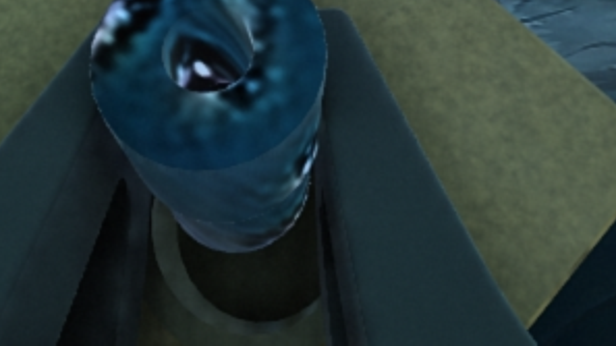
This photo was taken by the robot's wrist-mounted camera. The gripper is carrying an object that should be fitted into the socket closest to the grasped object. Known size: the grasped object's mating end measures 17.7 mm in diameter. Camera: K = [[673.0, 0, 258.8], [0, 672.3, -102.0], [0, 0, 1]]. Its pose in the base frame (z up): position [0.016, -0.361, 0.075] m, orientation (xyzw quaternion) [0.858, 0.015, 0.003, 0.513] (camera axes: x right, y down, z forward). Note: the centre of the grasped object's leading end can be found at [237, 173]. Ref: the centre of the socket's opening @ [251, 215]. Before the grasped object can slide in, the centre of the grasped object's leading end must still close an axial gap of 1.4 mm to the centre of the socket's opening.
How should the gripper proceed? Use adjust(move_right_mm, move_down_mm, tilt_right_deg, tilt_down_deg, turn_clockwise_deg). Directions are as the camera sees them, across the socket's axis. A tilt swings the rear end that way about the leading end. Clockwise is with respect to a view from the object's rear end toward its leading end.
adjust(1.5, 4.2, -1, 10, 0)
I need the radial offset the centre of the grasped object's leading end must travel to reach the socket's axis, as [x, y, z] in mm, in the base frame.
[1.5, 0.1, 4.2]
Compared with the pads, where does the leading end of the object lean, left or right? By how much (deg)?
0°
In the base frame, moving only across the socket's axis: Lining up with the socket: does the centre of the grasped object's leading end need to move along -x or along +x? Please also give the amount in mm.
1.5 mm +x
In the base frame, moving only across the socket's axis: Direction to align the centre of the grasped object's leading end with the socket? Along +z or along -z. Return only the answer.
+z
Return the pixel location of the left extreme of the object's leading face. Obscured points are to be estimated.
[166, 173]
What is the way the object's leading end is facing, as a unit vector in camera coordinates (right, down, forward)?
[0.05, 0.62, 0.79]
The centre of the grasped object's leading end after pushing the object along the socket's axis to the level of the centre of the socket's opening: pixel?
[238, 175]
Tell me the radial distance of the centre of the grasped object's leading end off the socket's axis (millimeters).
4.5
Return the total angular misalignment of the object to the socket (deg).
10
